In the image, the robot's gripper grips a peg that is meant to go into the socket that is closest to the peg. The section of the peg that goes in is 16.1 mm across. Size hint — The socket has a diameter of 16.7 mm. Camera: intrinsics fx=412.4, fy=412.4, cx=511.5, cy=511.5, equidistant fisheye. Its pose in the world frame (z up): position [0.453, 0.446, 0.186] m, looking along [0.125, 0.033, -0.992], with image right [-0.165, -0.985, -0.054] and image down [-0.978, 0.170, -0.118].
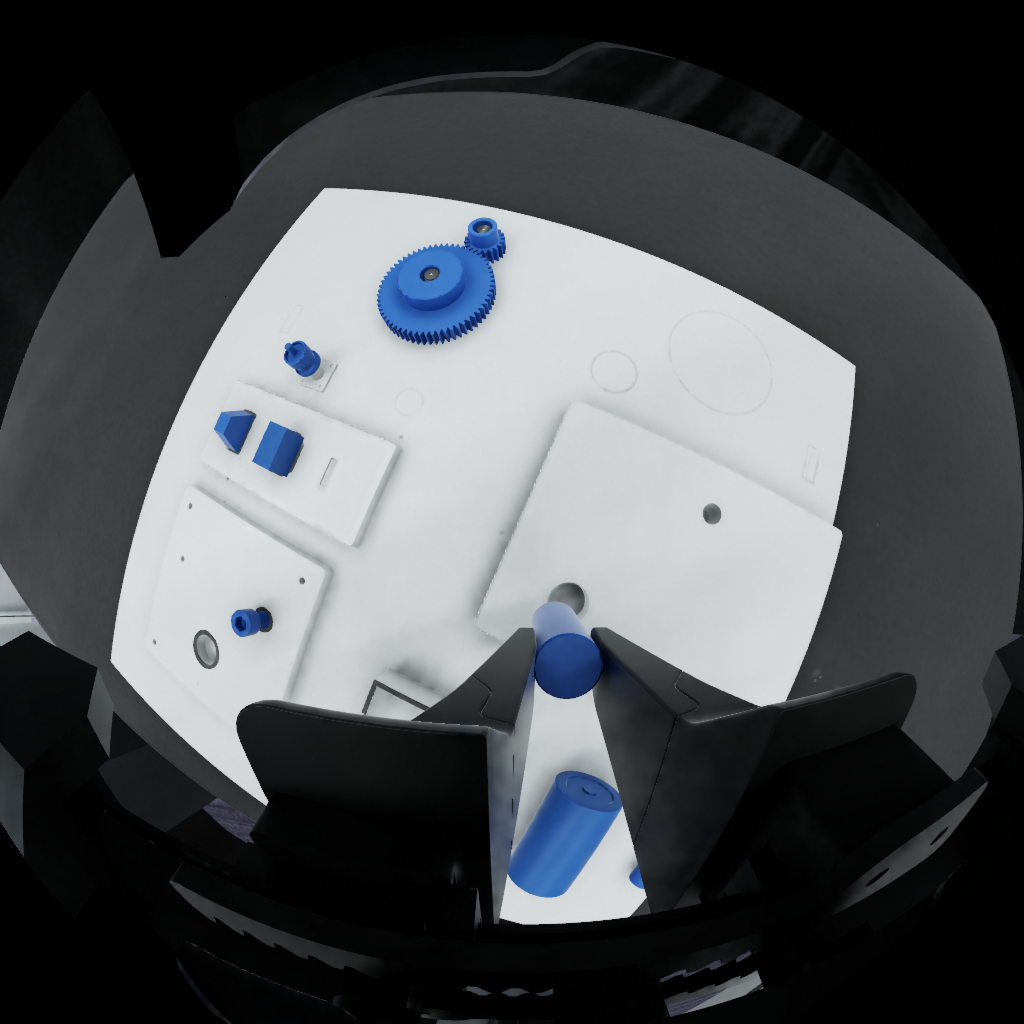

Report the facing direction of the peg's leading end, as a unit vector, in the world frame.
[0.05, 0.02, -1.00]

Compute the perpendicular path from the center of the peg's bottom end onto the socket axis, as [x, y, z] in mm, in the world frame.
[3.4, -7.5, 0.0]

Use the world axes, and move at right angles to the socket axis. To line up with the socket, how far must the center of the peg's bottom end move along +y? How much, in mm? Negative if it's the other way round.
-7

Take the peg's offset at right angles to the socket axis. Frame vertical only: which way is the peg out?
Toward the bottom

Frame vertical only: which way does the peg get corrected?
Toward the top

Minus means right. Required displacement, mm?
-7 mm

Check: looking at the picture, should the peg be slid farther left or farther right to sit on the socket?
Farther right

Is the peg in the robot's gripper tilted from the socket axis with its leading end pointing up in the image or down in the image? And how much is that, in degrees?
Up, 2.7°

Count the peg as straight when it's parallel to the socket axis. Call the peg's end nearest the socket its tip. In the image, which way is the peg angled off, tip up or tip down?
Tip up

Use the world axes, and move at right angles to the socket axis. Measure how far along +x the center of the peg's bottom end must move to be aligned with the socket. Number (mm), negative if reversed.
3
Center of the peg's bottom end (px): [554, 624]
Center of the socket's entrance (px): [568, 603]
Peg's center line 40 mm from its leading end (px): [566, 655]
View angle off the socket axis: 7.6°
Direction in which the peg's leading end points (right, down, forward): [0.03, 0.07, 1.00]
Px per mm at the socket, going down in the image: 2.5
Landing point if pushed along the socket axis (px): [551, 614]
